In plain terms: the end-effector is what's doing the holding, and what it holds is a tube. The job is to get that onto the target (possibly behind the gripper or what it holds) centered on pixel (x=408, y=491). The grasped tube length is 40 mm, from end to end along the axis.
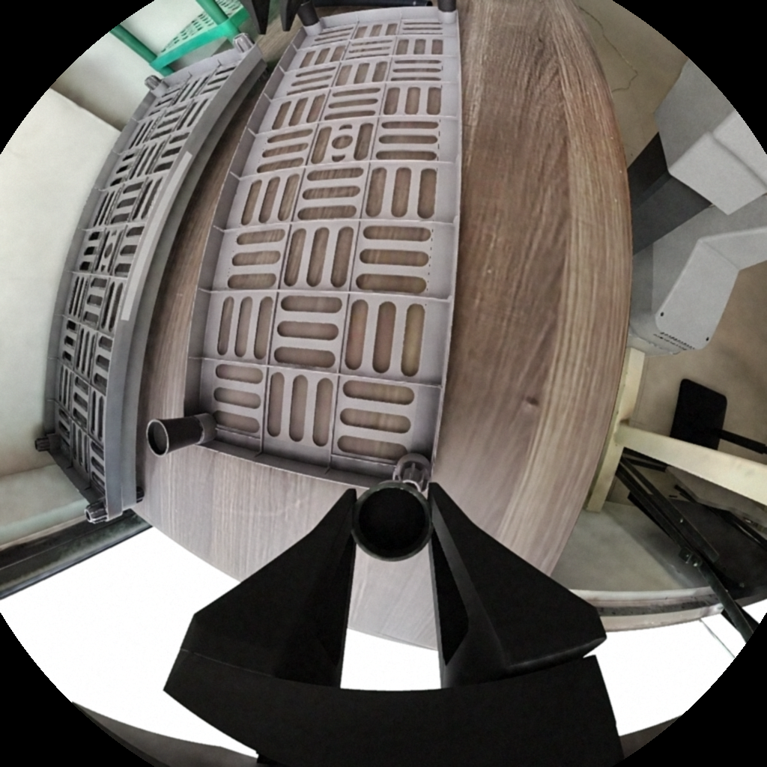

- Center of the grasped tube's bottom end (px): (392, 503)
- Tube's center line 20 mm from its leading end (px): (392, 512)
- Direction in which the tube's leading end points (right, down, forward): [0.03, 0.22, 0.97]
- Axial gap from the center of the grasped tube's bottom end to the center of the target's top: 34.5 mm
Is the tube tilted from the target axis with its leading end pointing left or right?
Left
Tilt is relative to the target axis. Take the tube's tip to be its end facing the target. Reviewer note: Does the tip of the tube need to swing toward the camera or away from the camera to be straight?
The tip needs to swing 16° toward the camera.
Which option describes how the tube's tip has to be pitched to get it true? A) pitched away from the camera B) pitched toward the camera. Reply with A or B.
B
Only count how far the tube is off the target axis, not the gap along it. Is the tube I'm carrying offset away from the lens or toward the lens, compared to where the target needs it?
It's offset toward the lens.
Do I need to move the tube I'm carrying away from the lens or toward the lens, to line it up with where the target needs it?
I need to move it away from the lens.
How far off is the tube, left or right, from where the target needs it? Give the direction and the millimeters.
5.7 mm left
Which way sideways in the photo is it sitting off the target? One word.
left
